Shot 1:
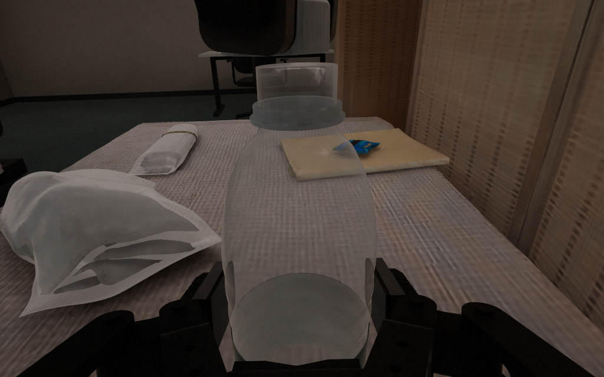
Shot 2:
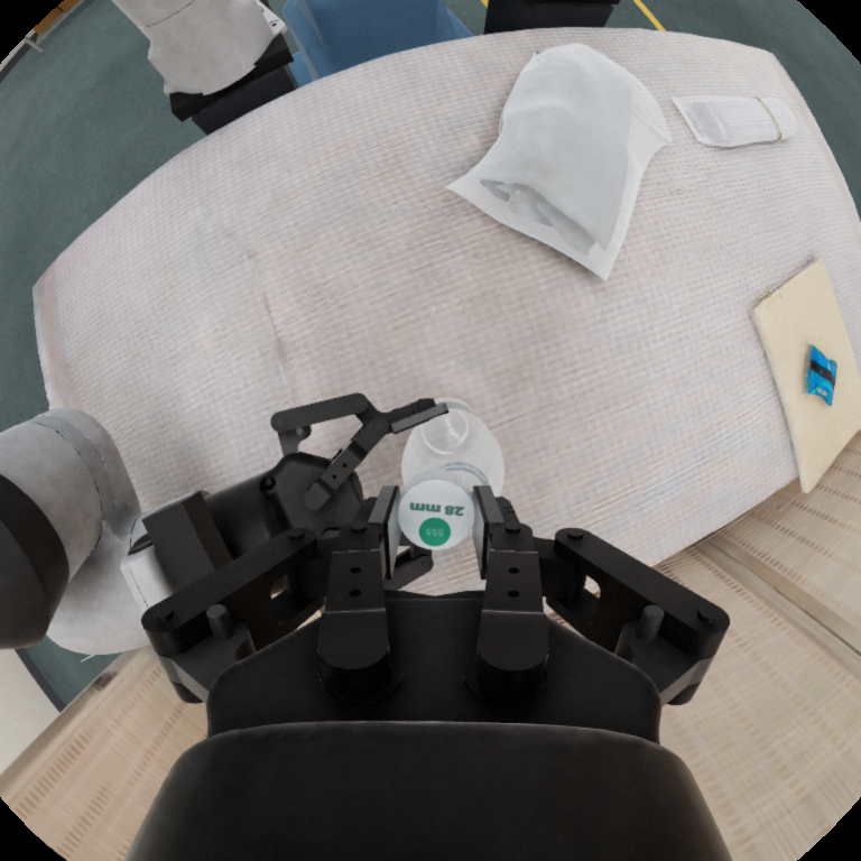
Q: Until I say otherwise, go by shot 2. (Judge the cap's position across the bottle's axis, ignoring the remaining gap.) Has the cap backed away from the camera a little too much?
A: No

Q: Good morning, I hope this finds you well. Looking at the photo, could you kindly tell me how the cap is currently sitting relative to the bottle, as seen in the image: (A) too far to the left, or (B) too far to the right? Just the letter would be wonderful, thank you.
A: A

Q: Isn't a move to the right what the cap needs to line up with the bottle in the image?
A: Yes

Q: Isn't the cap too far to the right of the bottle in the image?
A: No
